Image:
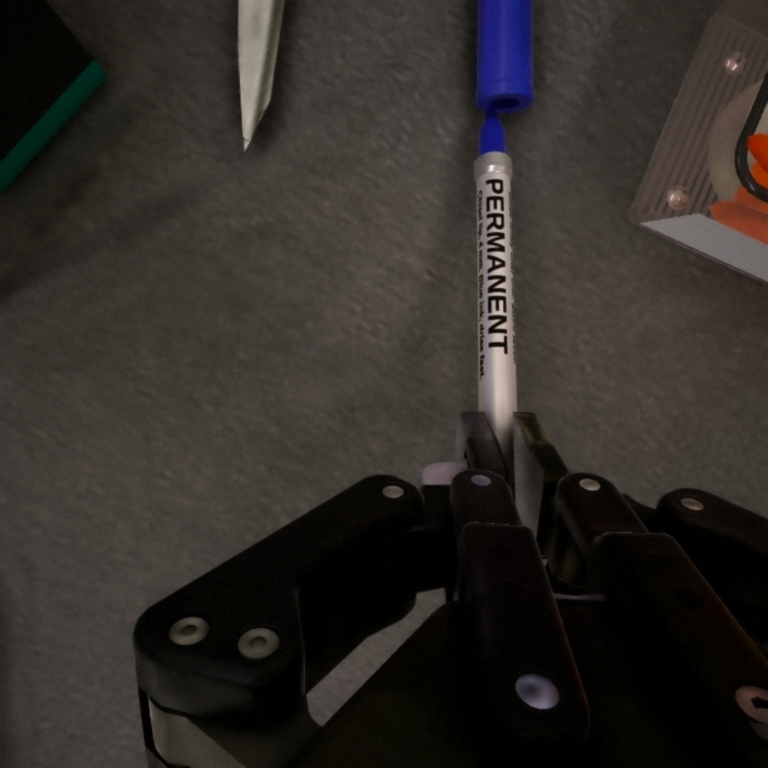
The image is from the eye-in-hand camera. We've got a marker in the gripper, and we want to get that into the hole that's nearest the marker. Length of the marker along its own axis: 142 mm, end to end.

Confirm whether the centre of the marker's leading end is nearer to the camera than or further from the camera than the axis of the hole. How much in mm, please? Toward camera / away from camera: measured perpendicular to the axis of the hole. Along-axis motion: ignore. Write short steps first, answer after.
Leading end at (491, 107), hole at (504, 103)
Gap along the axis ≈ 2.1 mm
Pushed straight in, it lands at (491, 100)
Its miss has a component of 4.3 px nearer to the camera
Scale that way ≈ 1.07 px/mm
Offset = 4.3 / 1.07 = 4.0 mm
=> 4.0 mm nearer
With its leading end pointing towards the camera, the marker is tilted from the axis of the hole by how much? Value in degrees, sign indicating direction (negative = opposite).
-24
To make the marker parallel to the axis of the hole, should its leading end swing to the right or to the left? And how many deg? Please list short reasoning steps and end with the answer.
Leading end at (491, 107)
50 mm back along its center line: (493, 237)
If it were straight, that would be at (489, 259)
The difference has a component of 4.2 px to the right
At about 3.13 px/mm, that's 4.2 / 3.13 = 1.3 mm
Its tail end leans asin(1.3 / 50) = 1° that way, so its leading end points to the left
=> 1° right
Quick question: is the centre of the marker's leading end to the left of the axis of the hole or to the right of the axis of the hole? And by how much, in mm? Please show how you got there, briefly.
Leading end at (491, 107), hole at (504, 103)
Gap along the axis ≈ 2.1 mm
Pushed straight in, it lands at (491, 100)
Its miss has a component of 13.1 px to the left
Scale that way ≈ 3.04 px/mm
Offset = 13.1 / 3.04 = 4.3 mm
=> 4.3 mm left
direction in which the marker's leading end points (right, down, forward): [0.04, -0.95, 0.32]
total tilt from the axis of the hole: 24°
